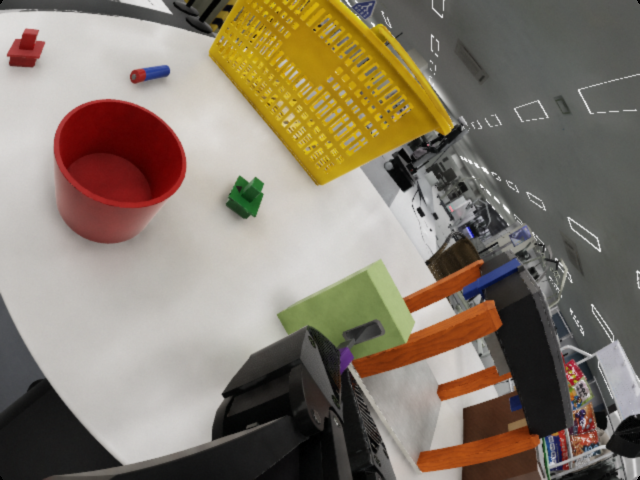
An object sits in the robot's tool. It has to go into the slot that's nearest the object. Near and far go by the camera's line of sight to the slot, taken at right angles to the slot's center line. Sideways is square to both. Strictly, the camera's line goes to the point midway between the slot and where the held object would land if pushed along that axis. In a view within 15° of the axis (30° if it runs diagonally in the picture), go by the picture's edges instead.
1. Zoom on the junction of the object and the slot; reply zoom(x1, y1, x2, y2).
zoom(290, 300, 390, 400)
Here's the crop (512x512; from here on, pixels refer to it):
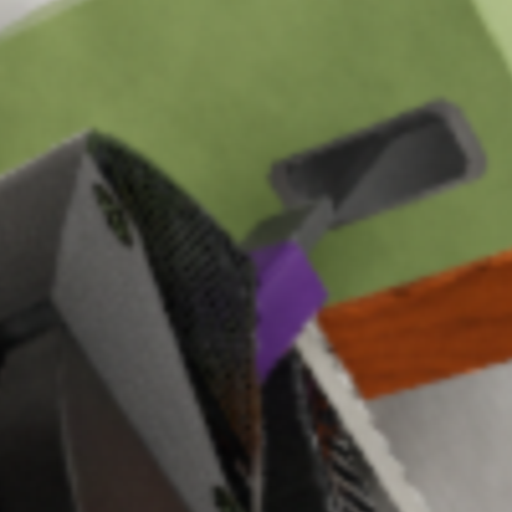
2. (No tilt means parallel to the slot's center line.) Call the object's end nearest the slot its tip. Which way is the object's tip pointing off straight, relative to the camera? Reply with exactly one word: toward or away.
toward
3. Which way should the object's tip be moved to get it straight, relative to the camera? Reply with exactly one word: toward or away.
away
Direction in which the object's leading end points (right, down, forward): [0.52, -0.24, 0.82]
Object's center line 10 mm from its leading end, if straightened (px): [276, 244]
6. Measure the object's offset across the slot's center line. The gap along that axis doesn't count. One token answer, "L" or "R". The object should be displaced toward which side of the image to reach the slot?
R
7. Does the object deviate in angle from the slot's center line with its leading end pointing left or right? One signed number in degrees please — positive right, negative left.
0
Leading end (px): [309, 206]
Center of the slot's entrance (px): [374, 170]
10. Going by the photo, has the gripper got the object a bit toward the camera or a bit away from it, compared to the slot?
A bit away from the camera, 8.9 mm.
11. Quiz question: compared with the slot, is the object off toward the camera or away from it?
Away from it
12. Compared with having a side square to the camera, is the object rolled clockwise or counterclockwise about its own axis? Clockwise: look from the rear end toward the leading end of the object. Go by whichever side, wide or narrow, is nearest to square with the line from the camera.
Clockwise
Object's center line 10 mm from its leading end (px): [273, 248]
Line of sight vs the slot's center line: 35°
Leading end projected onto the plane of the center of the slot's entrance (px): [316, 198]
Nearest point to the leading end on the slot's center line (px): [367, 179]
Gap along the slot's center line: 2.3 mm
